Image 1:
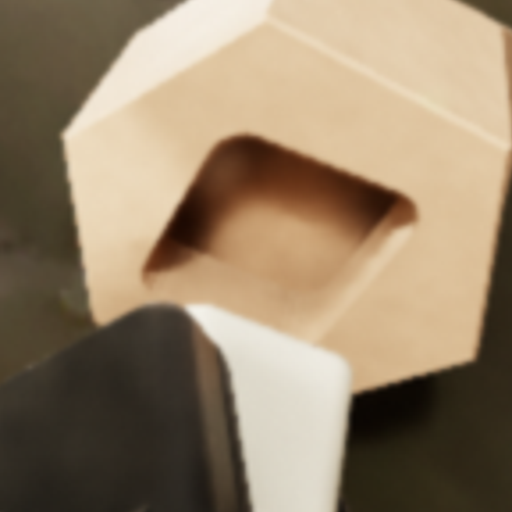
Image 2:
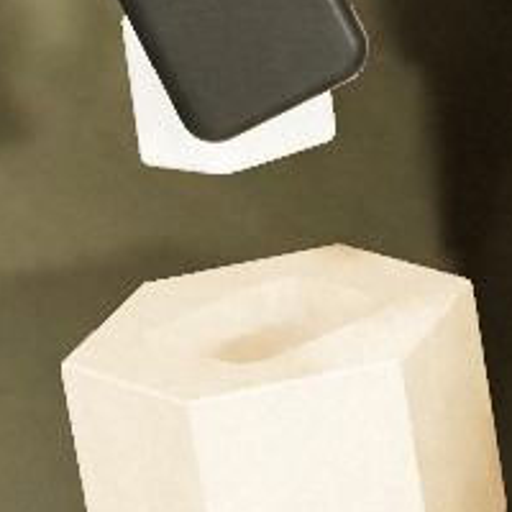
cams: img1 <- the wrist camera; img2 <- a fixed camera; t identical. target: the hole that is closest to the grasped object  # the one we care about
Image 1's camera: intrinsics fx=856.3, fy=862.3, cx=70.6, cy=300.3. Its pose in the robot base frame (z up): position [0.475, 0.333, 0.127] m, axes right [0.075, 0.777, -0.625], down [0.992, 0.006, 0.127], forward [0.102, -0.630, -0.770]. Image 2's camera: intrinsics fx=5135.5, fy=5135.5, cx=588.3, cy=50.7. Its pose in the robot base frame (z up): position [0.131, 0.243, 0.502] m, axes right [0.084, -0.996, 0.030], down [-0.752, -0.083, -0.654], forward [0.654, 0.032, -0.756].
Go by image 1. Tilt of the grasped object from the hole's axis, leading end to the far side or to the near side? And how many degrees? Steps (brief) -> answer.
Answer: If it were straight, the grasped object would be seen about 44° from end-on
It's seen about 49° from end-on
Its rear end leans 49 - 44 = 5° to the far side, so its leading end points to the near side
Answer: Near side, 5°
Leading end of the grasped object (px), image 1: (226, 385)
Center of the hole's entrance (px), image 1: (267, 250)
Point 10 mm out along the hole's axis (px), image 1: (250, 312)
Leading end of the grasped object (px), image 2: (239, 151)
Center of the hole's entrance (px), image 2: (266, 319)
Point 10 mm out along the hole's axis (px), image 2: (252, 236)
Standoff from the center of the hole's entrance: 20.0 mm
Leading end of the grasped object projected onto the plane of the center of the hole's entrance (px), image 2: (267, 319)
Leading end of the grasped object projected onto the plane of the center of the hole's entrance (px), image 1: (266, 249)
